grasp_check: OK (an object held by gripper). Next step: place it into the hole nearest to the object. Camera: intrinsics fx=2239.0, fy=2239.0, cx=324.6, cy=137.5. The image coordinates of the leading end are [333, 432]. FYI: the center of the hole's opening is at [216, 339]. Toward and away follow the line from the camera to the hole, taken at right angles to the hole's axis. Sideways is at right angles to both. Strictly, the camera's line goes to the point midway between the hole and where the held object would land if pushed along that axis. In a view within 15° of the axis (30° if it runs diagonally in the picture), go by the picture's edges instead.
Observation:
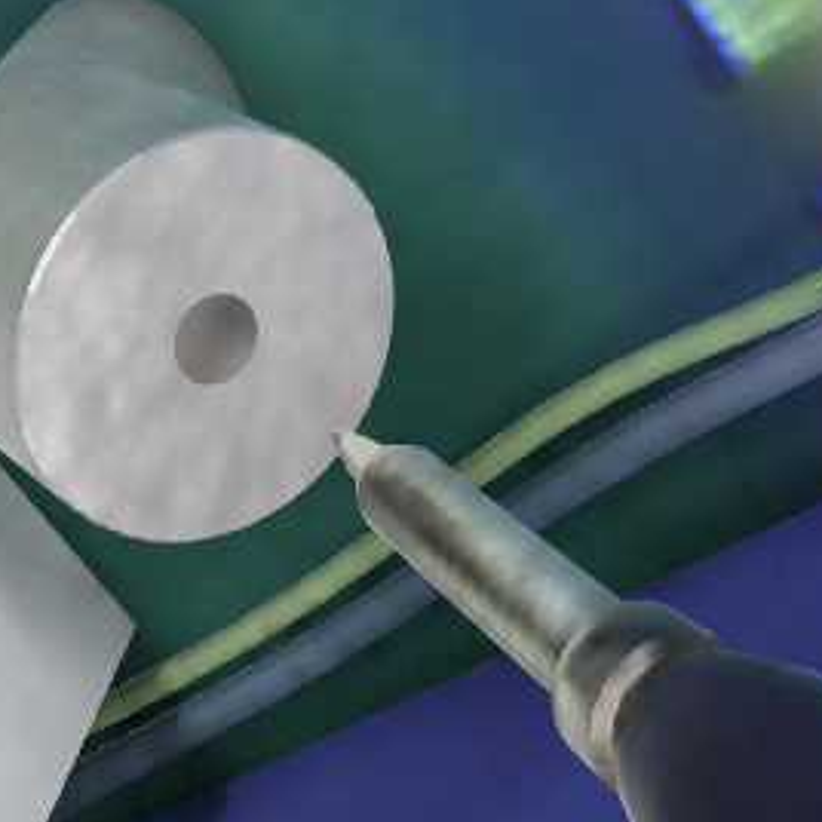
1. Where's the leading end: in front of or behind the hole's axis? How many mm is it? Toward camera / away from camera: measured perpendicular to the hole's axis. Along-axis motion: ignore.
In front, 1 mm
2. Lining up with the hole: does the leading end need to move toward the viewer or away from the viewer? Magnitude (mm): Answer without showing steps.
Away, 1 mm
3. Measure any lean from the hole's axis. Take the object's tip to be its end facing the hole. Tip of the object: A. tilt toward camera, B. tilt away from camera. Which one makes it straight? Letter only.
A
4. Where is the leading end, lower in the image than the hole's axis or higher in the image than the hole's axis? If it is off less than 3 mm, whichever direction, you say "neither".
neither
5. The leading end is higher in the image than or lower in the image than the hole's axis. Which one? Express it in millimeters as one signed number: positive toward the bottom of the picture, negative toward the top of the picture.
2
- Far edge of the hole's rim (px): [249, 359]
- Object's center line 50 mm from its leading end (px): [571, 633]
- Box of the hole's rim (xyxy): [173, 292, 257, 385]
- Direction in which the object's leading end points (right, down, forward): [-0.36, -0.18, 0.92]
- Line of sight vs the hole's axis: 34.8 degrees
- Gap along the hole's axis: 26 mm
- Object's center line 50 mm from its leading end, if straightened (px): [677, 642]
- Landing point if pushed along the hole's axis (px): [203, 352]
